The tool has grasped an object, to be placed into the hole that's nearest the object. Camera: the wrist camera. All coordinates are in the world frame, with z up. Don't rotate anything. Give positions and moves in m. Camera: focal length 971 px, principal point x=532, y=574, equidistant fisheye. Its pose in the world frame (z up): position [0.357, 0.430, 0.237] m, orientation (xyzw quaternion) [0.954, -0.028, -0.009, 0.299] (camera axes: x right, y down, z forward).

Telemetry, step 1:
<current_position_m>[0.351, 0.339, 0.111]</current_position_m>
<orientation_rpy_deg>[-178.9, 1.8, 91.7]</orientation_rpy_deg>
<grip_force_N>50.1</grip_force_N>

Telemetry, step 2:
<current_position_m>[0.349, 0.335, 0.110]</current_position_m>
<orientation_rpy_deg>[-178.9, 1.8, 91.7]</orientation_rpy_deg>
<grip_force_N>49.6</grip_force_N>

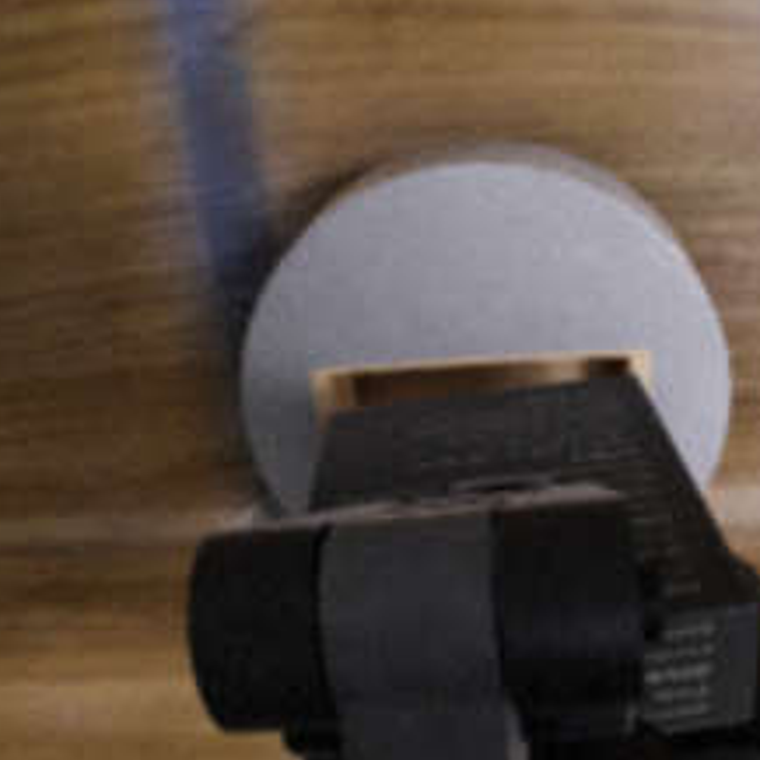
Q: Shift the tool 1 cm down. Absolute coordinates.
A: [0.349, 0.335, 0.100]

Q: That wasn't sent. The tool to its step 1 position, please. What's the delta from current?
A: [0.002, 0.004, 0.001]

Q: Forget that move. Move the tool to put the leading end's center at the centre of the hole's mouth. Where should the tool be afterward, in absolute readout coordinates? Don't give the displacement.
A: [0.347, 0.335, 0.096]
